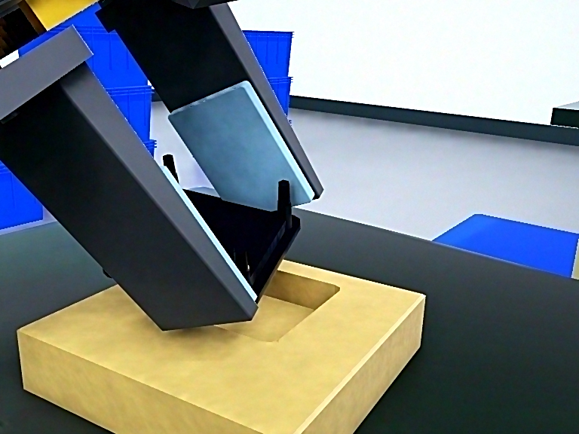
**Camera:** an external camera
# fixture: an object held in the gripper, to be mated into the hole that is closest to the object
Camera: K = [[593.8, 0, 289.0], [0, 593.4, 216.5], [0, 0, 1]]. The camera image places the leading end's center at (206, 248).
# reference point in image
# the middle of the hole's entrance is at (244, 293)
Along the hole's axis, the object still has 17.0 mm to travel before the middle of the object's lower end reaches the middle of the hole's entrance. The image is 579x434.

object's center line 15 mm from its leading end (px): (200, 206)
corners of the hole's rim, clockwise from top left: (135, 299), (223, 255), (344, 287), (272, 344)
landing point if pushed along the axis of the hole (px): (207, 303)
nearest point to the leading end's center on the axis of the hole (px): (244, 240)

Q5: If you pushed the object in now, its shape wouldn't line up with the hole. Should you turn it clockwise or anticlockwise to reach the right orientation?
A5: Turn it clockwise.

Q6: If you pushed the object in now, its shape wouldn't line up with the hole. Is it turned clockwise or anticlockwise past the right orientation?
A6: It's turned anticlockwise past it.

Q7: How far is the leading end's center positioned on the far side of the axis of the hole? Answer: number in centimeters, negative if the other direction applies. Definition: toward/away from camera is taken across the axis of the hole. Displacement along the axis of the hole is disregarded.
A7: -0.67

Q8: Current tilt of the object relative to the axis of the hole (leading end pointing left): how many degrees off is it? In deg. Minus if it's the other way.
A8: -4

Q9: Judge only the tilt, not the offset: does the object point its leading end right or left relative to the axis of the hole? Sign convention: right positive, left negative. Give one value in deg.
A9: +4

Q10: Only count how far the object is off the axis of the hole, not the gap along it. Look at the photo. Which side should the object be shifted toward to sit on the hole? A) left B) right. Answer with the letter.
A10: B

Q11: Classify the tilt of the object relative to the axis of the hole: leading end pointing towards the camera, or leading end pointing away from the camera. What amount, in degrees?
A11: away, 21°

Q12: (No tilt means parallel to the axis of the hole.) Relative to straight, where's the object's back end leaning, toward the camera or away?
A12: It's leaning toward the camera.
